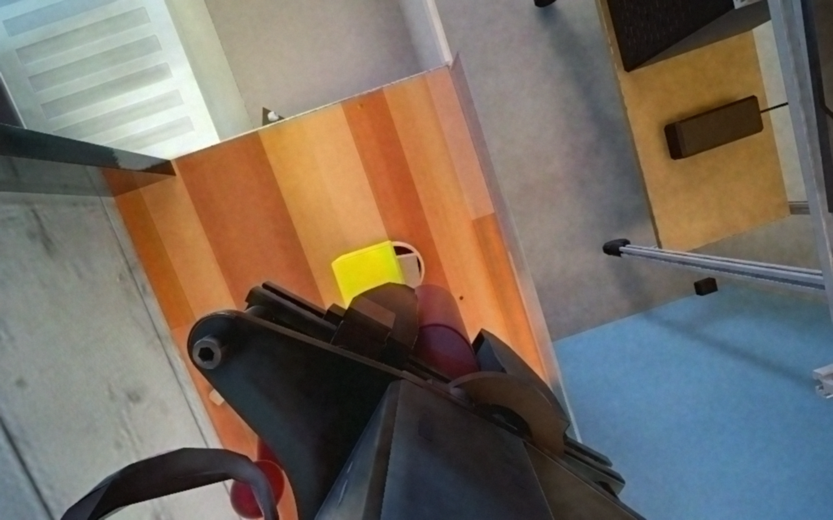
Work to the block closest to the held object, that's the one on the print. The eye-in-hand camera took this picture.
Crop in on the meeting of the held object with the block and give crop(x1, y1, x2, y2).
crop(310, 140, 630, 460)
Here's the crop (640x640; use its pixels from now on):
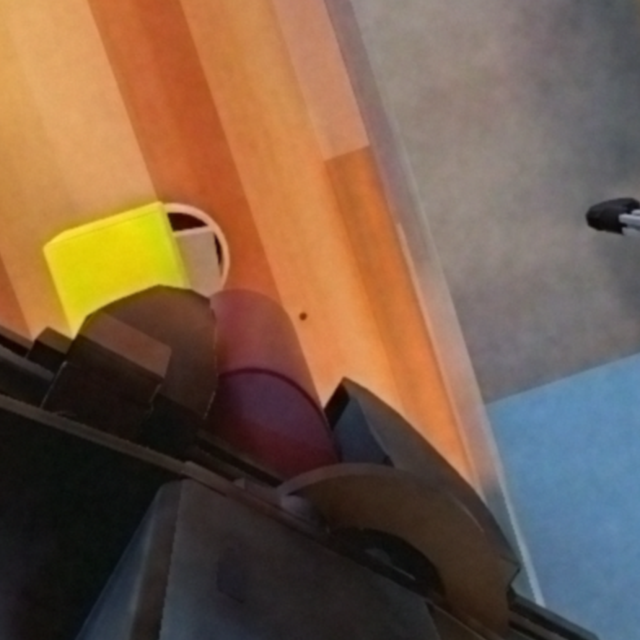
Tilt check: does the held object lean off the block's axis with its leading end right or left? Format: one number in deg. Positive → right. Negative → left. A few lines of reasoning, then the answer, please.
Leading end at (238,344)
50 mm back along its center line: (242,424)
If it were straight, that would be at (263,420)
The difference has a component of 21.5 px left
At about 5.99 px/mm, that's 21.5 / 5.99 = 3.6 mm
Its tail end leans asin(3.6 / 50) = 4° that way, so its leading end points right
=> 4
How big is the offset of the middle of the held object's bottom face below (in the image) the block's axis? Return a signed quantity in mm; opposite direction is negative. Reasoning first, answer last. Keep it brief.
Leading end at (238,344), block at (141,348)
Gap along the axis ≈ 2.9 mm
Pushed straight on, it lands at (237,341)
Its miss has a component of 6.1 px toward the top of the picture
Scale that way ≈ 4.17 px/mm
Offset = 6.1 / 4.17 = 1.5 mm
=> -1.5
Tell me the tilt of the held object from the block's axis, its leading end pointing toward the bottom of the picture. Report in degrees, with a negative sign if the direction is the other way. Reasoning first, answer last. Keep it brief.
Leading end at (238,344)
50 mm back along its center line: (242,424)
If it were straight, that would be at (263,420)
The difference has a component of 3.8 px toward the bottom of the picture
At about 5.79 px/mm, that's 3.8 / 5.79 = 0.7 mm
Its tail end leans asin(0.7 / 50) = 1° that way, so its leading end points toward the top of the picture
=> -1
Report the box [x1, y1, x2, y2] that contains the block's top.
[39, 208, 238, 483]
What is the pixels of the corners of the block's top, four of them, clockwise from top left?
(39,246), (161,208), (238,446), (122,483)
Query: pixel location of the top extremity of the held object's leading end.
(238,287)
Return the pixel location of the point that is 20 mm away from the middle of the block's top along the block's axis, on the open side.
(137,373)
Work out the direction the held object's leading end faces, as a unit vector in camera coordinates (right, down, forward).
[0.02, -0.13, 0.99]
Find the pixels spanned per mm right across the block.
4.3
